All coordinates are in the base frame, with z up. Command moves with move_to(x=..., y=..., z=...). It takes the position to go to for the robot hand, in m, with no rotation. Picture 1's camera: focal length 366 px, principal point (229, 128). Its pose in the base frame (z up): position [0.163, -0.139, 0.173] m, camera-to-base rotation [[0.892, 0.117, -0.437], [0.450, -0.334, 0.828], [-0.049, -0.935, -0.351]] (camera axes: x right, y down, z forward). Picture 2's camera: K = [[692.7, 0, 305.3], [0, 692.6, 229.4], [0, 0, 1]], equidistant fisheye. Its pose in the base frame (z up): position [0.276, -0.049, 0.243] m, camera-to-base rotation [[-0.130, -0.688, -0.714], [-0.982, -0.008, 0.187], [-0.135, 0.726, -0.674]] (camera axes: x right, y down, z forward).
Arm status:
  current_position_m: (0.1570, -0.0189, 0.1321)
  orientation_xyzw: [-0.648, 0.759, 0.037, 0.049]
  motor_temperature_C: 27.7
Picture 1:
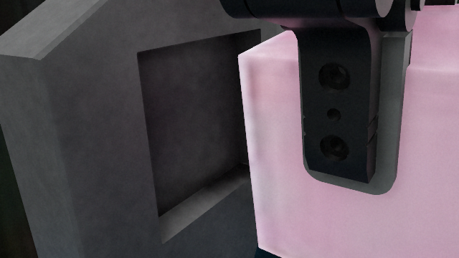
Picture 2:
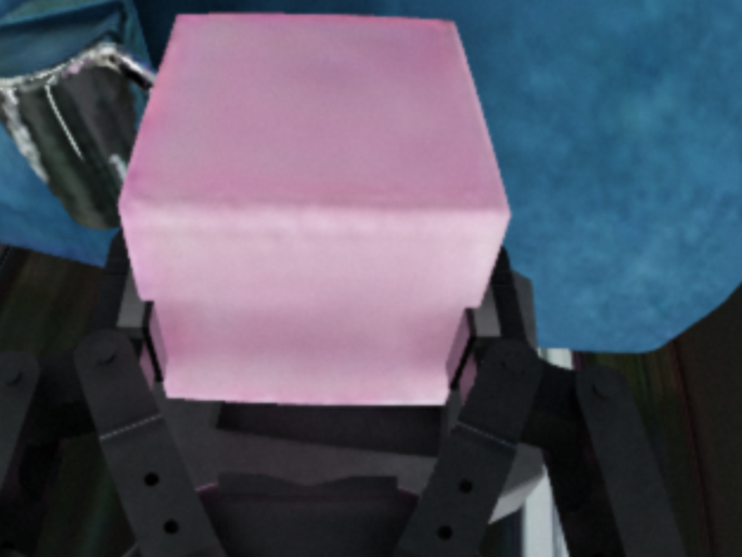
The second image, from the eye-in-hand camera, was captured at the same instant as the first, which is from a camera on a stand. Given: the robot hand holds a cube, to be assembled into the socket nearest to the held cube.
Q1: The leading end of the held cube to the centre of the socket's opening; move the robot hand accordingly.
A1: move_to(x=0.1249, y=-0.0246, z=0.1273)
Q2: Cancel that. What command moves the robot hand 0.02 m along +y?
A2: move_to(x=0.1570, y=0.0011, z=0.1321)
